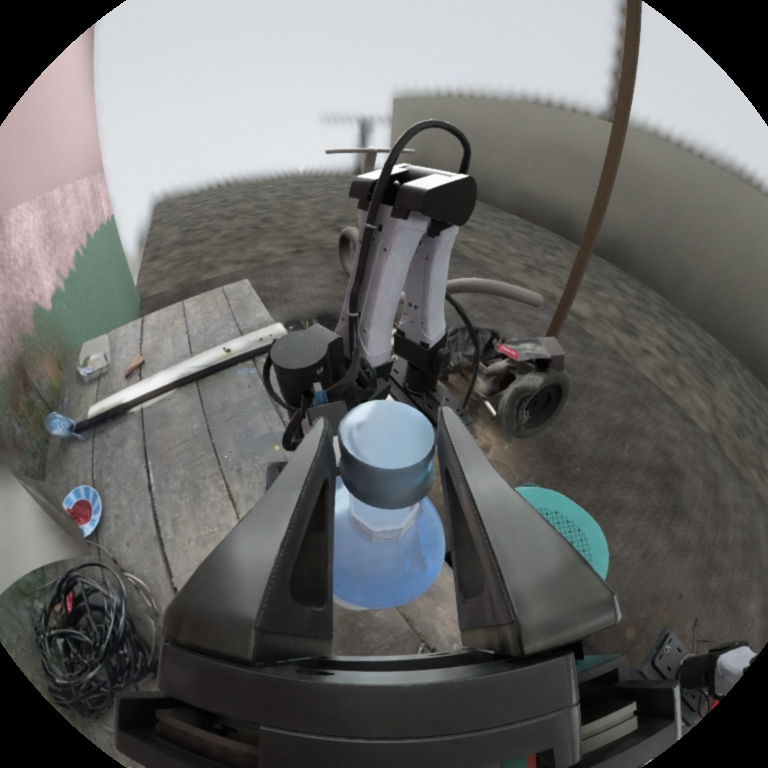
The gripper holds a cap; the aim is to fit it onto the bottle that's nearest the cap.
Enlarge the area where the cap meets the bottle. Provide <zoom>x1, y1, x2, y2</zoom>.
<zoom>310, 380, 500, 570</zoom>
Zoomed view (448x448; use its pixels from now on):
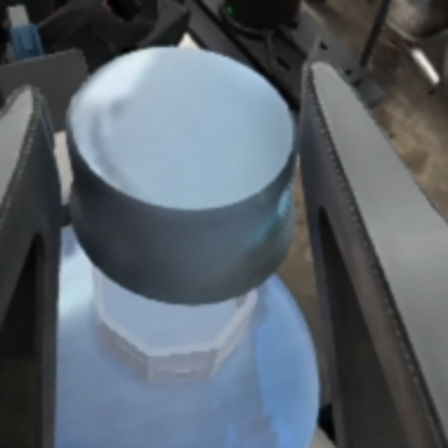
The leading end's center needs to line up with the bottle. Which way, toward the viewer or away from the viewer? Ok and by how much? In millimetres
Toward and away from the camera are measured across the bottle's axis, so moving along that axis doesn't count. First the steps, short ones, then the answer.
Leading end at [182, 209], bottle at [175, 278]
Gap along the axis ≈ 15.9 mm
Pushed straight on, it lands at [176, 255]
Its miss has a component of 23.5 px away from the viewer
Scale that way ≈ 5.33 px/mm
Offset = 23.5 / 5.33 = 4.4 mm
Final answer: 4.4 mm toward
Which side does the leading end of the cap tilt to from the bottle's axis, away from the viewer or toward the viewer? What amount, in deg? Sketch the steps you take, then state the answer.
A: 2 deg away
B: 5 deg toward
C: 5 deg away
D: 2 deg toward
If it were straight, the cap would be seen about 30° from end-on
It's seen about 35° from end-on
Its top leans 35 - 30 = 5° away from the viewer, so its leading end points toward the viewer
Final answer: B
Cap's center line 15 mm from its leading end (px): [189, 146]
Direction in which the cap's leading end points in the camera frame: [-0.05, 0.77, 0.64]
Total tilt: 5 deg
